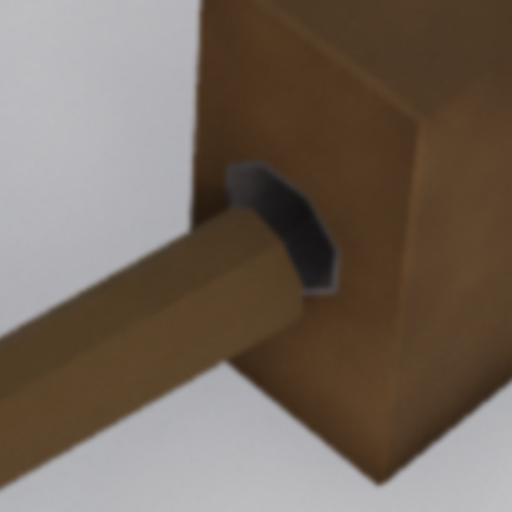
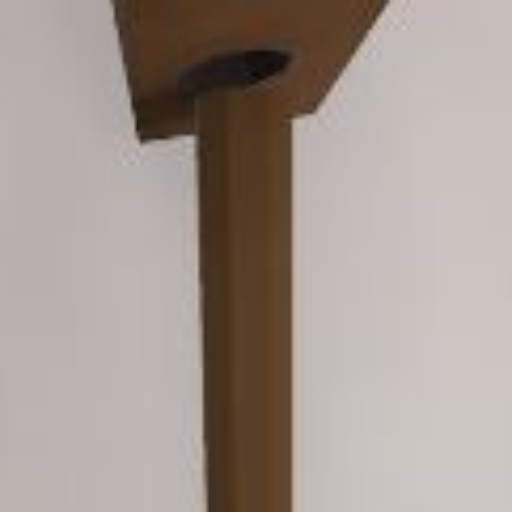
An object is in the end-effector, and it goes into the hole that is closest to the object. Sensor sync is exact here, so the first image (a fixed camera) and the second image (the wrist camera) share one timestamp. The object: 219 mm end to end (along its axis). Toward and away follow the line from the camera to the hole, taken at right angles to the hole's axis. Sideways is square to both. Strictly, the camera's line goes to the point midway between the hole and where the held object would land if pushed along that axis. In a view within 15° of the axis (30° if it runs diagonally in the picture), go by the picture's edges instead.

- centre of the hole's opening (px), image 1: [281, 228]
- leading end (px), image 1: [266, 262]
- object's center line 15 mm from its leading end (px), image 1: [90, 362]
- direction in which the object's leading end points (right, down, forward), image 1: [0.85, -0.45, 0.26]
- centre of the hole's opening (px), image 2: [234, 72]
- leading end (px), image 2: [242, 100]
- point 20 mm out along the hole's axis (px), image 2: [273, 306]
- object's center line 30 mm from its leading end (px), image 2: [247, 435]
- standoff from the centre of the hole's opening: 2.0 mm
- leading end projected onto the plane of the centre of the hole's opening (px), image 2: [239, 77]
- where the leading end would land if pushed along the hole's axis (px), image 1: [285, 247]
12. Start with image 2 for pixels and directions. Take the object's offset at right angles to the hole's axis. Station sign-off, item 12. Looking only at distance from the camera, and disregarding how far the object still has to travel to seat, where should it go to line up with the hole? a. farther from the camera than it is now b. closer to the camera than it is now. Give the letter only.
b
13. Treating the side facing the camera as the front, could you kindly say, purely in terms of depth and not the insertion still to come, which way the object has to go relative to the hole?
Toward the front
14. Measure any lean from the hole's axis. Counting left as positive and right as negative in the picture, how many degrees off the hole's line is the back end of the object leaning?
9°
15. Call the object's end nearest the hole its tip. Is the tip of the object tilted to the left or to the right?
The tip is tilted to the right.
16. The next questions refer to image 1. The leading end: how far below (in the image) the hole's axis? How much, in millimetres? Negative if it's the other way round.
+1.2
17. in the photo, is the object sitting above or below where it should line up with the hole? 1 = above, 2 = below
2
